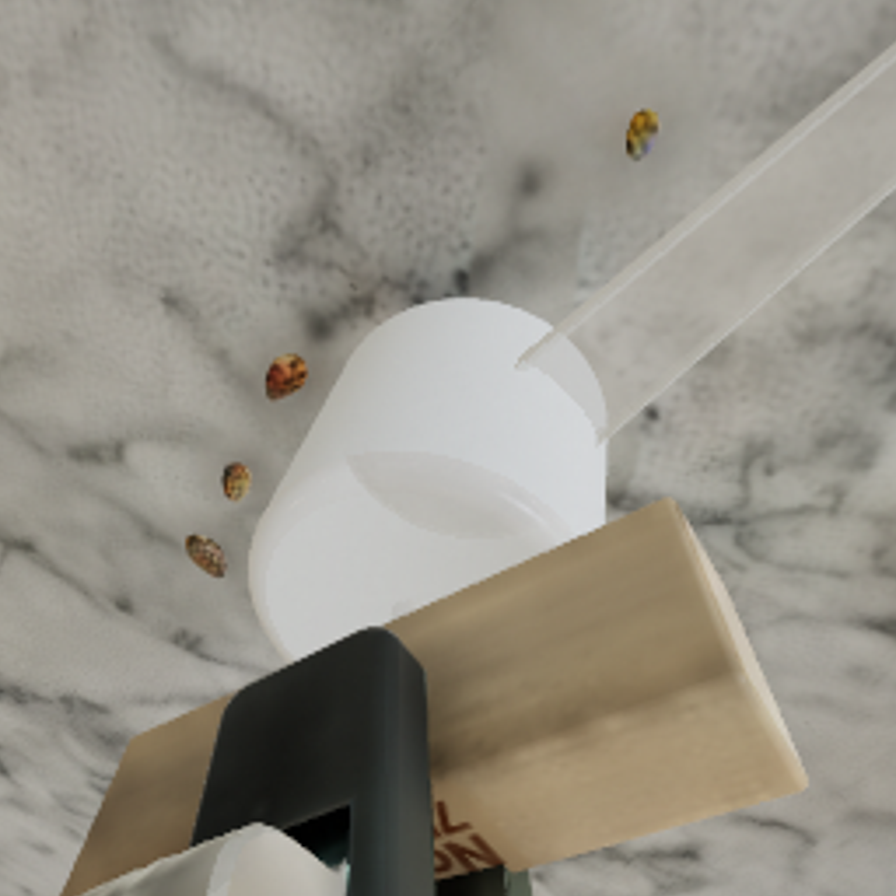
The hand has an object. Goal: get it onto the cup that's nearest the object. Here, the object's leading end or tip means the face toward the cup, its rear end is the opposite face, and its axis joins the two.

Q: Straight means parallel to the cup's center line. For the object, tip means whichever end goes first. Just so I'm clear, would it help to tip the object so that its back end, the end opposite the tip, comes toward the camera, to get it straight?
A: No
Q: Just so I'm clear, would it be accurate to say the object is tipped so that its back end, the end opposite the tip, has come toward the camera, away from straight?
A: Yes
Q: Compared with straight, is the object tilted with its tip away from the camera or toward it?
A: It's tilted with its tip away from the camera.
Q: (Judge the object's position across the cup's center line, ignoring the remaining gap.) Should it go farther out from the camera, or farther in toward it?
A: Farther in toward the camera, 3.1 mm.
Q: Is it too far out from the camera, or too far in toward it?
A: Too far out from the camera, 3.1 mm.
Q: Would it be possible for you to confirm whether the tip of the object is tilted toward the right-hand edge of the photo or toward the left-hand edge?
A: It is tilted toward the left-hand edge.
